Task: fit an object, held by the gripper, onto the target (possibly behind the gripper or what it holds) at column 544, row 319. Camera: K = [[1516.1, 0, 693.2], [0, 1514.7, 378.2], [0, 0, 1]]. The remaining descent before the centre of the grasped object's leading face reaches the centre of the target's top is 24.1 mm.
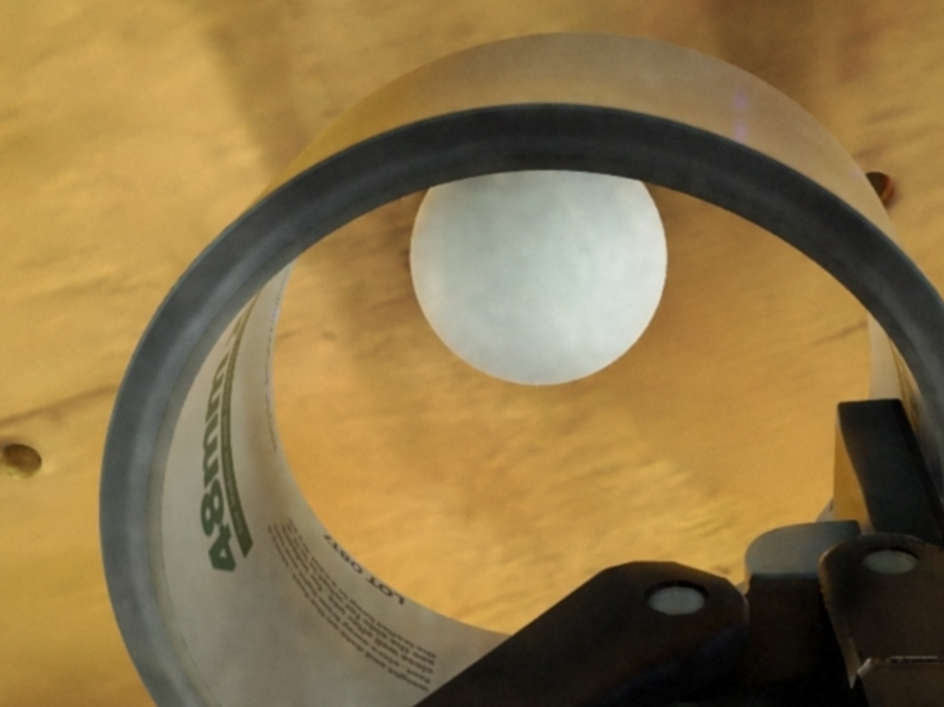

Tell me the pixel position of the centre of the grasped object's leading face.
[568, 375]
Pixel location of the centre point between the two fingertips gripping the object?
[935, 475]
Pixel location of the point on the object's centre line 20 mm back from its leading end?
[560, 433]
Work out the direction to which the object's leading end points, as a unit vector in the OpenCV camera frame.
[-0.03, -0.35, 0.94]
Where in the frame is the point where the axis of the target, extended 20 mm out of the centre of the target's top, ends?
[549, 393]
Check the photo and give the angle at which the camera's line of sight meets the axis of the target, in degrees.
30
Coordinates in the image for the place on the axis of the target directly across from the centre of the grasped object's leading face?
[550, 410]
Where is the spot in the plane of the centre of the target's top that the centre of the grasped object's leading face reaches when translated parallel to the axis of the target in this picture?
[560, 286]
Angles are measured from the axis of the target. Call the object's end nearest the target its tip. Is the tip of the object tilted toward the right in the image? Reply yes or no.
yes
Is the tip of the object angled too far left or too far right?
Too far right
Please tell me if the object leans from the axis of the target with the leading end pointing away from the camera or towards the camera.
away
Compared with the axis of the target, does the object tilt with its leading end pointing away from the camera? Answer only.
yes
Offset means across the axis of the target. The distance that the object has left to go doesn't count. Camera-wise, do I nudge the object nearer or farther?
farther
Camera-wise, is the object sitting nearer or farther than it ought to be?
nearer
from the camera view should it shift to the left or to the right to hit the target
to the left
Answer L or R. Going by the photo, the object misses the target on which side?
R
